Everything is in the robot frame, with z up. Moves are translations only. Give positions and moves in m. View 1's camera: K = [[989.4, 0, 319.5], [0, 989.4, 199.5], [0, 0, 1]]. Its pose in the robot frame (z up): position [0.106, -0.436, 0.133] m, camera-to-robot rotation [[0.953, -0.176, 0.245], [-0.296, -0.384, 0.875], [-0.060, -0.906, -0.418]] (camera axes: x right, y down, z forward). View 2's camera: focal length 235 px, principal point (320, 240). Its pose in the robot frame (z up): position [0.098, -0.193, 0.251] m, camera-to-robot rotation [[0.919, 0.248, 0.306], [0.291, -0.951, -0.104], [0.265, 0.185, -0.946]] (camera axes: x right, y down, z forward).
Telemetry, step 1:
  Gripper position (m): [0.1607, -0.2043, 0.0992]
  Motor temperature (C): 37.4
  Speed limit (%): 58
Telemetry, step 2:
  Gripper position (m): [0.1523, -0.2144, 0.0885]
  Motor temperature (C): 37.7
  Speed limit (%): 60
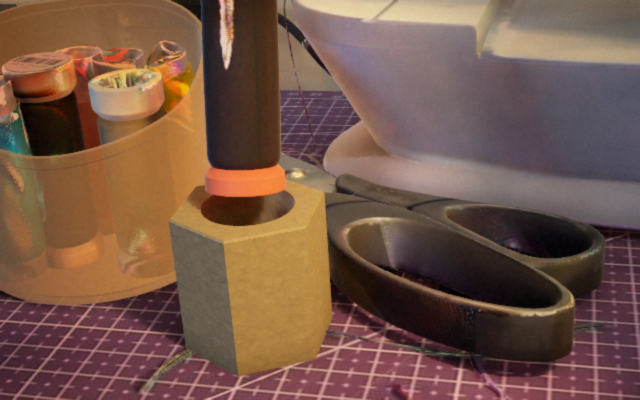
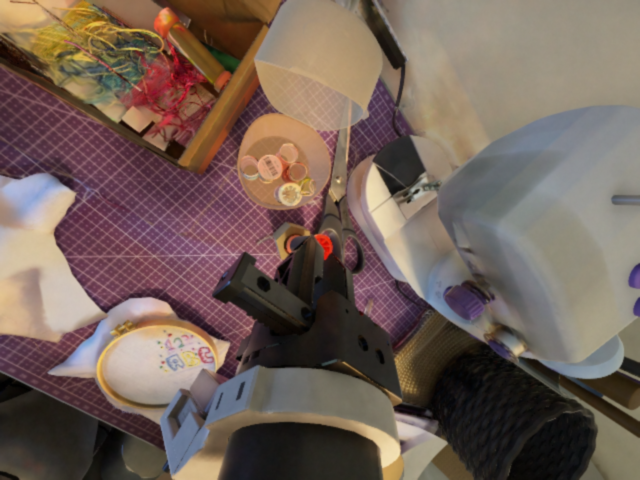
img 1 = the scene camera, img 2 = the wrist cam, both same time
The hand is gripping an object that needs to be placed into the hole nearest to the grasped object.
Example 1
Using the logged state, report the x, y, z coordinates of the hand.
[0.1523, -0.2144, 0.0885]
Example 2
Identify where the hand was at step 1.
[0.1607, -0.2043, 0.0992]
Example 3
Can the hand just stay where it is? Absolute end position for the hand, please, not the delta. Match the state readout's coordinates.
[0.1523, -0.2144, 0.0885]
